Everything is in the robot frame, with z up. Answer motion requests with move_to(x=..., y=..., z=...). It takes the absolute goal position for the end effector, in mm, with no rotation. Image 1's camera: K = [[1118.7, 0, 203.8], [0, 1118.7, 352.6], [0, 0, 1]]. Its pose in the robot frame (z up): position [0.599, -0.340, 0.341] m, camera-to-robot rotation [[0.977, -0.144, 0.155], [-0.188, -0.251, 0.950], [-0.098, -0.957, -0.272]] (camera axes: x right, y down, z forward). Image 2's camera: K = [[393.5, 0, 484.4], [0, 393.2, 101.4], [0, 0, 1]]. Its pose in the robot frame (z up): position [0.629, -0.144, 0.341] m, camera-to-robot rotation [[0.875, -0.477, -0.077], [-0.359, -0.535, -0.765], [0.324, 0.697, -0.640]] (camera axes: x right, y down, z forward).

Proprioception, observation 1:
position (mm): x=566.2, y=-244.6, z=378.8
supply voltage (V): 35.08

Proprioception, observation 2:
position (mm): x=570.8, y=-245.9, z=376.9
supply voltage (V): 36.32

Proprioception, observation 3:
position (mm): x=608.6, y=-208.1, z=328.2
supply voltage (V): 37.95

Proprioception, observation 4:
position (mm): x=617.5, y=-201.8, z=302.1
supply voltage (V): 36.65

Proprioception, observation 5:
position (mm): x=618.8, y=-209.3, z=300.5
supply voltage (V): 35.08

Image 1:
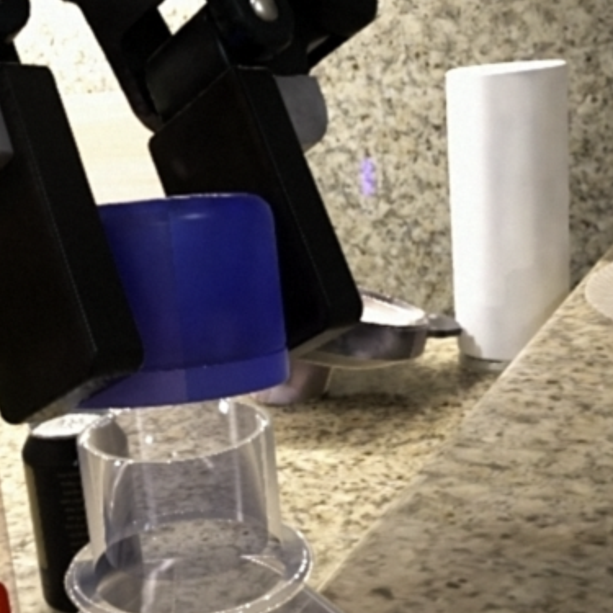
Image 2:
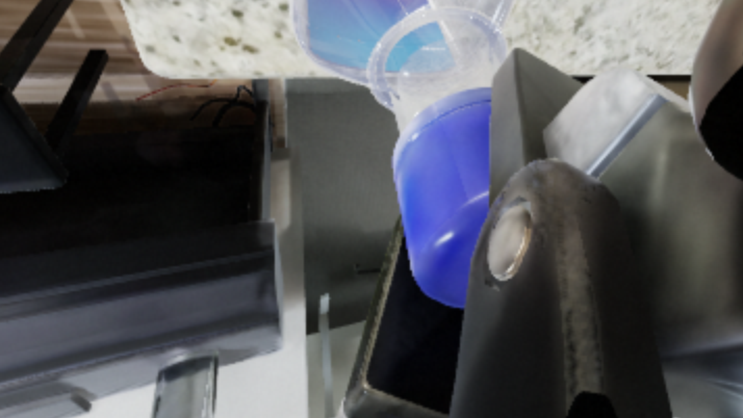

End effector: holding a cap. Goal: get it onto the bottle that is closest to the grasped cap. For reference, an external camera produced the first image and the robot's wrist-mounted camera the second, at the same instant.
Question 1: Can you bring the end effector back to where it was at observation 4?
move_to(x=617.5, y=-201.8, z=302.1)
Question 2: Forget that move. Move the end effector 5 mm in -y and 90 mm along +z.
move_to(x=618.8, y=-214.3, z=390.5)
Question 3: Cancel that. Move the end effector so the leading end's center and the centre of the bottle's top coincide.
move_to(x=619.0, y=-209.0, z=295.1)
